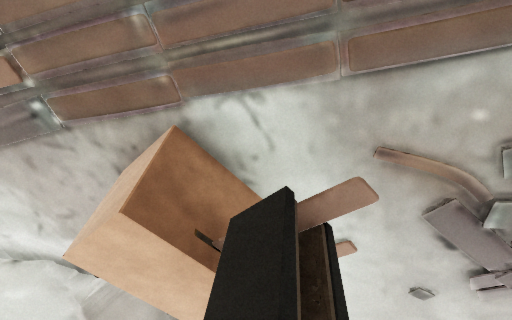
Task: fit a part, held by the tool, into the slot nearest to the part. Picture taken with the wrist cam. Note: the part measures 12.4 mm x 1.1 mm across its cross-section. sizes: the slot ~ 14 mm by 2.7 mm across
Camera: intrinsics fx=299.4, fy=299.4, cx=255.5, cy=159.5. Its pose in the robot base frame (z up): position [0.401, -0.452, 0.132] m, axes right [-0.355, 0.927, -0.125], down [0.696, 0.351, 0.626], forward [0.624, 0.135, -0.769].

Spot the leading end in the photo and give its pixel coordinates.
[221, 251]
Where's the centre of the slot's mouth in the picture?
[209, 241]
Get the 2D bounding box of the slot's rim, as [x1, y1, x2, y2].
[196, 230, 221, 251]
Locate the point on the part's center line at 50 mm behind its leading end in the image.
[325, 207]
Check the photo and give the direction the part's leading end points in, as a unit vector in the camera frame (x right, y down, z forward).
[-0.72, 0.44, 0.54]
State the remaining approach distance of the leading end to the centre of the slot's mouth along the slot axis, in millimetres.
2.2 mm
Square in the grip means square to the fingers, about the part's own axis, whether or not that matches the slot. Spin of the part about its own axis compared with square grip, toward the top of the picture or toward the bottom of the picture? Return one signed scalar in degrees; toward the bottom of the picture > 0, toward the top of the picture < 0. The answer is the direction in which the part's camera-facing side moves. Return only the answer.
+1
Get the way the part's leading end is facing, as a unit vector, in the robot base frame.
[0.90, -0.44, -0.05]
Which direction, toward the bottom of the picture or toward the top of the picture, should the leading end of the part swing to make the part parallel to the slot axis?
Down
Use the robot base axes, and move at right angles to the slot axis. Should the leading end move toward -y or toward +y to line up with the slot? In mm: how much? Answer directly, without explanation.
-y, 4.9 mm
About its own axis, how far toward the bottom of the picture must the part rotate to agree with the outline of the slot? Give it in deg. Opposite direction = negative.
-1
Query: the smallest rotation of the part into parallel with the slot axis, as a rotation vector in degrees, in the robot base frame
[-1, -2, 1]
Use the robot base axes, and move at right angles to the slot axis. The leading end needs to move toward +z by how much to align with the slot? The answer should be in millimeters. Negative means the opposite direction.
-2.1
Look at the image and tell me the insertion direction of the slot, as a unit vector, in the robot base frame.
[0.90, -0.43, 0.00]
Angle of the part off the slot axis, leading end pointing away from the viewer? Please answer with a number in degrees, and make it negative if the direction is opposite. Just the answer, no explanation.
+2
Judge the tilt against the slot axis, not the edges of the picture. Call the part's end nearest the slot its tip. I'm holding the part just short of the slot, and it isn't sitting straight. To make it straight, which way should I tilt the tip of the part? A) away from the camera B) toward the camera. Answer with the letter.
B
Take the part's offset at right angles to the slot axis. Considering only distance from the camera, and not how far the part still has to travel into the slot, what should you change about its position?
Move it closer to the camera
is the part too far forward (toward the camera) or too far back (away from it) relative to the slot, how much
too far back, 1.9 mm
